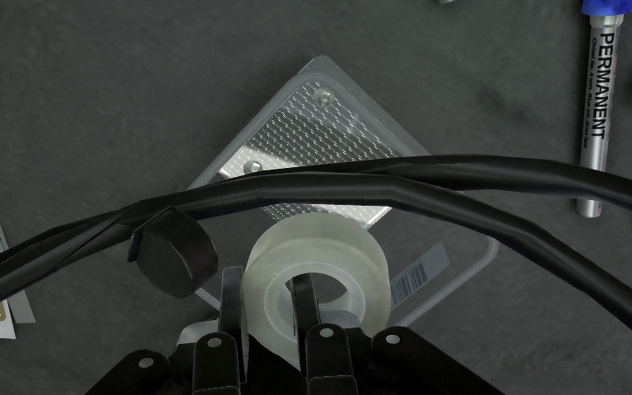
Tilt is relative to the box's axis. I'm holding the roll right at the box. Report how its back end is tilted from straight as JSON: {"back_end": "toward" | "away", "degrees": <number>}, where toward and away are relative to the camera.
{"back_end": "toward", "degrees": 2}
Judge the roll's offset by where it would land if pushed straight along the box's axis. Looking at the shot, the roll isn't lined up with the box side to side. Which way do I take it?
Right
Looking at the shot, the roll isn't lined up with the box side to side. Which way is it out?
Left
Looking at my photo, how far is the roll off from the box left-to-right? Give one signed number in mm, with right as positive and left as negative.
-0.9 mm
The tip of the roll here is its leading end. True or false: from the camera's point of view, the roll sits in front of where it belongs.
False
